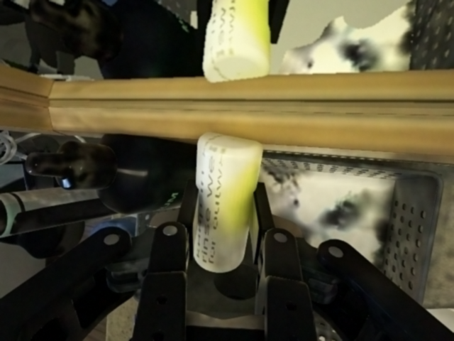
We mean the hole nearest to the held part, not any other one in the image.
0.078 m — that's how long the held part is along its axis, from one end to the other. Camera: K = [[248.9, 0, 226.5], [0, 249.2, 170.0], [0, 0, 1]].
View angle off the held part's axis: 42°
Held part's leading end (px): (218, 255)

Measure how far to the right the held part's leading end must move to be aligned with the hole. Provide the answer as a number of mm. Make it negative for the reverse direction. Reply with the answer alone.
+14.1

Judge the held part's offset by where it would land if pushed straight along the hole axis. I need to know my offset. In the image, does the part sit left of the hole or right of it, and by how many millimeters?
Left of it, 14.1 mm

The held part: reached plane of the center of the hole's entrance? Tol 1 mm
No
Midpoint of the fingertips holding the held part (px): (225, 195)
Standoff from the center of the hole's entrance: 21.7 mm
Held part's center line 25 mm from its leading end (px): (221, 224)

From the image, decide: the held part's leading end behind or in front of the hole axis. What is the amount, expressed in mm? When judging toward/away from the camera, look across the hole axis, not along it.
In front, 3.5 mm

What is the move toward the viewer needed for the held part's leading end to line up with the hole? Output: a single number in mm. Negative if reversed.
-3.5

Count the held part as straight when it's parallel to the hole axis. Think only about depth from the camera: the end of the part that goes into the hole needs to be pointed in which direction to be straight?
Toward the camera
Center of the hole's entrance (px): (237, 280)
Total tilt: 6°
